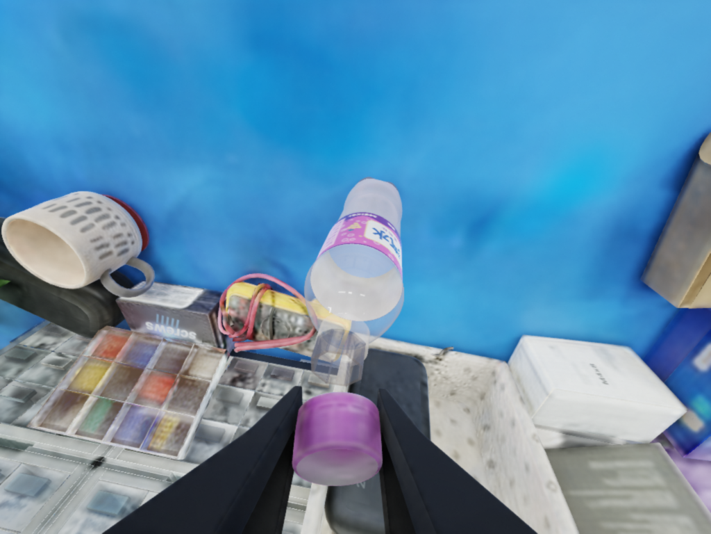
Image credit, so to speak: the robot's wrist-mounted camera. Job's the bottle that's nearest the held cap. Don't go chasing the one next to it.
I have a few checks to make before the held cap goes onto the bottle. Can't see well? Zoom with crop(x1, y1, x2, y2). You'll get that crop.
crop(230, 280, 450, 500)
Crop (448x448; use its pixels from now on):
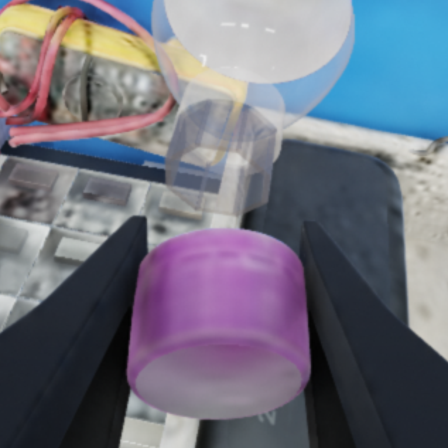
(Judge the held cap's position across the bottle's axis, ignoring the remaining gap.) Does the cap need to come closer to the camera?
No.
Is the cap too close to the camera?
Yes.
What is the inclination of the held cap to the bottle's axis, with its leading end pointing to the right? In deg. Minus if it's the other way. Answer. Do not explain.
-9.6
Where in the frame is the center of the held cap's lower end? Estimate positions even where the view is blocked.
[221, 276]
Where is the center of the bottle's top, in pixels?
[216, 181]
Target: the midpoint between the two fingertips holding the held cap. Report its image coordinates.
[224, 244]
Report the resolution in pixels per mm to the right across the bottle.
4.6
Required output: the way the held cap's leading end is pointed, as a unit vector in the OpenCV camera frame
[-0.03, -0.54, 0.84]
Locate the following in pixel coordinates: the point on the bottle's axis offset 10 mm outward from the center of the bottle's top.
[207, 222]
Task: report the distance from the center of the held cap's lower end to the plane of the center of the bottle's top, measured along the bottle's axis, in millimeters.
21.8
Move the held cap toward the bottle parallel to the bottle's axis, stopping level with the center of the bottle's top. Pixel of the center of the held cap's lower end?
[240, 176]
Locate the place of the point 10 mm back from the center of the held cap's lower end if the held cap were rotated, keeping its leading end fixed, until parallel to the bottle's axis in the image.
[210, 335]
